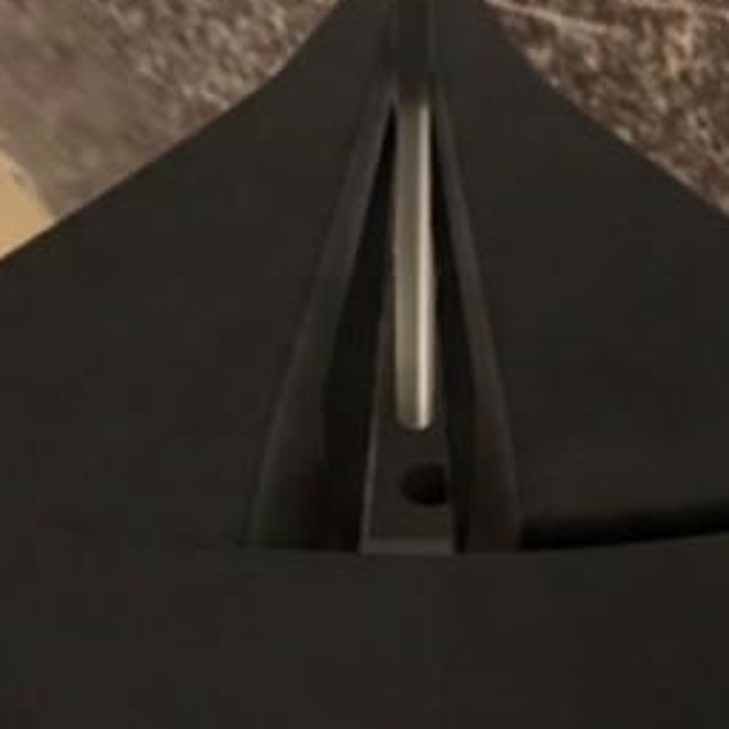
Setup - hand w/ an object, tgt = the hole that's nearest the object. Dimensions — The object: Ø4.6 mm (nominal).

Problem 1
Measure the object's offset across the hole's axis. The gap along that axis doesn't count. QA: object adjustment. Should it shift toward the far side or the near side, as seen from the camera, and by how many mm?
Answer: Near side, 6.7 mm

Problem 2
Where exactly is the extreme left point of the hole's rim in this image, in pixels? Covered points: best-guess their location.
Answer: [398, 485]

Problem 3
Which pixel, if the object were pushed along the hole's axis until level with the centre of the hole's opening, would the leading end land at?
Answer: [416, 450]

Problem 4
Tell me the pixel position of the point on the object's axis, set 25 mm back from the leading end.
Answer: [414, 276]

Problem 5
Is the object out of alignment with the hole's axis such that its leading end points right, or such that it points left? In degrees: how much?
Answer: 1.0° left

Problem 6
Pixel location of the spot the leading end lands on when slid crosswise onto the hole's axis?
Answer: [430, 454]

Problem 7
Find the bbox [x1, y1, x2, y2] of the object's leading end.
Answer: [397, 409, 432, 432]

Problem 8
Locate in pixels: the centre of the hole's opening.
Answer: [431, 484]

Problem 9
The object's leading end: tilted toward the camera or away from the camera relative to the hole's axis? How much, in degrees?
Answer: 0.5° away

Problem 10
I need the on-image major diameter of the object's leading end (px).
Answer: 35

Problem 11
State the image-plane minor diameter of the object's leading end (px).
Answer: 23

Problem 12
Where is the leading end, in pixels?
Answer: [415, 420]

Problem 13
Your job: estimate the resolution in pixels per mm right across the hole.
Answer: 8.0

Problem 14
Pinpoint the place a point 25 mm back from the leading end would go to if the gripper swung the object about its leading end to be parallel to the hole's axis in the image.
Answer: [410, 275]
